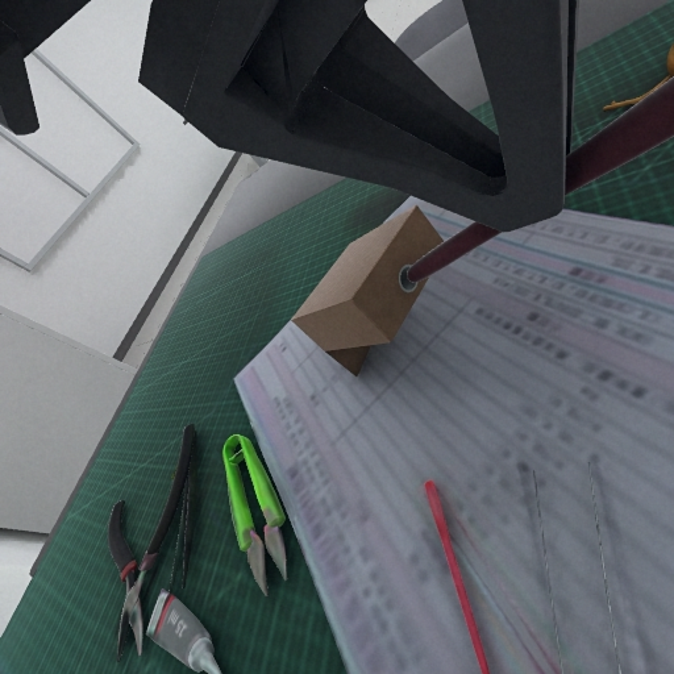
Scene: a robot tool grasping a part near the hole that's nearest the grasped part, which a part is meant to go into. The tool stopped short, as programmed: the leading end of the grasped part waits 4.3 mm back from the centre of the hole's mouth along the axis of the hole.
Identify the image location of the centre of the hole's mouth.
(408, 278)

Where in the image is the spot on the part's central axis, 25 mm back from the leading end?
(453, 248)

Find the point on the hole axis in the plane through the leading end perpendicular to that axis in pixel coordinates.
(416, 275)

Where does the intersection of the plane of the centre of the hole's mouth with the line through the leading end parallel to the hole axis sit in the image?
(403, 278)

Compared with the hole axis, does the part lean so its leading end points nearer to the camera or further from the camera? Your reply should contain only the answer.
further

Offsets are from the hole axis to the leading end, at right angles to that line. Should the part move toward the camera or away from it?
away

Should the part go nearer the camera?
No

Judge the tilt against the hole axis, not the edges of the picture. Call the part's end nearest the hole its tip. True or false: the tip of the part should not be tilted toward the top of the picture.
False

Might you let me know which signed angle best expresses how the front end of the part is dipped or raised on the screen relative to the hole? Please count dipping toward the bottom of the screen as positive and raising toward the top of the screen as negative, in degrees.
+9°
